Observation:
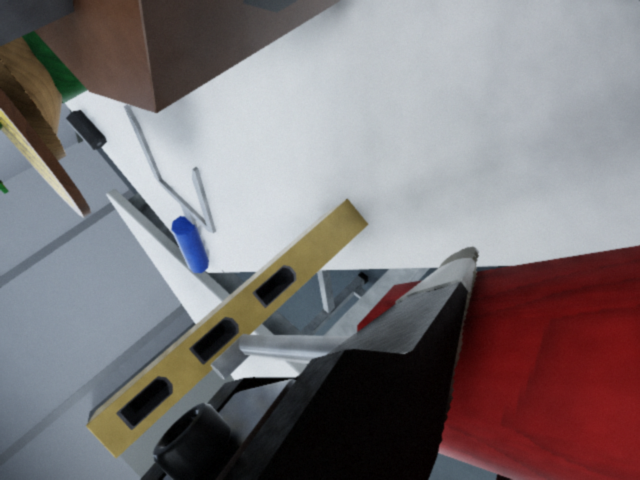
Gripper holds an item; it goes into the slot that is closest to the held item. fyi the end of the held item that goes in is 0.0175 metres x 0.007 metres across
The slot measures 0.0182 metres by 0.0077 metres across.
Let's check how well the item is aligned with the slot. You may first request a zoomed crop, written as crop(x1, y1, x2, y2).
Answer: crop(190, 280, 350, 440)
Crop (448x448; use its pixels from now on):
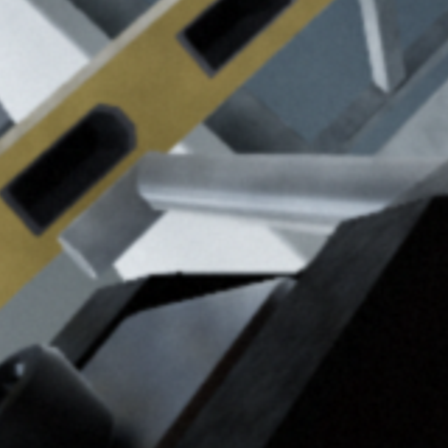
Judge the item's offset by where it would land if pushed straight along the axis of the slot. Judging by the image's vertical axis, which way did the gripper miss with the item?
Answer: Down
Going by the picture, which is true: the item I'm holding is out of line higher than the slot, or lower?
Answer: lower
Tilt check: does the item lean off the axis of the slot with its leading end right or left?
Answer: left
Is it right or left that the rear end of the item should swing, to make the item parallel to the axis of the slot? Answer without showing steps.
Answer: left
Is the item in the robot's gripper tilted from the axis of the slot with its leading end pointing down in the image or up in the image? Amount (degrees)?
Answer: 0°
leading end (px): (120, 208)
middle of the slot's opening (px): (73, 164)
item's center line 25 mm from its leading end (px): (178, 218)
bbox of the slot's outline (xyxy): [11, 111, 128, 227]
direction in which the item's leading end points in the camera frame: [-0.43, 0.18, 0.88]
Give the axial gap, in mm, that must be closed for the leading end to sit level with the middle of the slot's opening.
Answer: Hard to tell from nearly end-on: roughly 8 to 28 mm. A side view would help.
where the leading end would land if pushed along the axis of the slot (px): (97, 201)
